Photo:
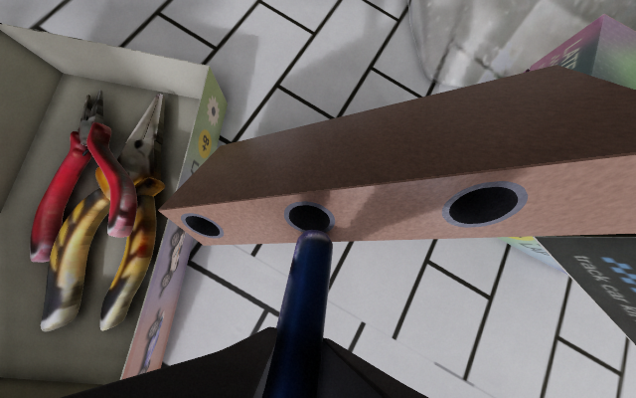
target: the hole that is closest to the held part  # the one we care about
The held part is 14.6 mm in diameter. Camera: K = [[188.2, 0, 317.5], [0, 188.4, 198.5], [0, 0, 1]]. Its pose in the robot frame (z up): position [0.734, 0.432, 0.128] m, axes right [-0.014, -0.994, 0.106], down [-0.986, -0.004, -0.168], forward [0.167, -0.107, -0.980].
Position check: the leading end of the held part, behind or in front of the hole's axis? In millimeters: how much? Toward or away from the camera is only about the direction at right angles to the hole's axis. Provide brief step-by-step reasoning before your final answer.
Leading end at (316,234), hole at (309,219)
Gap along the axis ≈ 1.0 mm
Pushed straight in, it lands at (317,231)
Its miss has a component of 10.8 px away from the viewer
Scale that way ≈ 1.45 px/mm
Offset = 10.8 / 1.45 = 7.4 mm
So: behind, 7.4 mm
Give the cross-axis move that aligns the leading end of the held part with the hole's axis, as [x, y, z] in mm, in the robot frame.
[4.9, 3.5, 6.0]
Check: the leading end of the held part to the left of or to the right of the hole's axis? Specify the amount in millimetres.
right, 4.1 mm
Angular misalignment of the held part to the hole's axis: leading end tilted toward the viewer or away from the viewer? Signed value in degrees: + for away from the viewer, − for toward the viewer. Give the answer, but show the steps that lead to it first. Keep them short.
Leading end at (316,234)
30 mm back along its center line: (301,319)
If it were straight, that would be at (300,318)
The difference has a component of 1.8 px away from the viewer
At about 0.71 px/mm, that's 1.8 / 0.71 = 2.5 mm
Its back end leans asin(2.5 / 30) = 5° that way, so its leading end points toward the viewer
So: -5
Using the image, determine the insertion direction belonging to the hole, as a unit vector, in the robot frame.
[0.82, -0.22, -0.53]
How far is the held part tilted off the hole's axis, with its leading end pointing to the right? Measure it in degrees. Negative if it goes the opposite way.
-1
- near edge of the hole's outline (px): (311,205)
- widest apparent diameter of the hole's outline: 41 px
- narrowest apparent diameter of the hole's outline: 25 px
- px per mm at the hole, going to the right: 2.6
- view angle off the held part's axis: 62 degrees
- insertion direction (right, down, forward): [0.15, -0.71, 0.68]
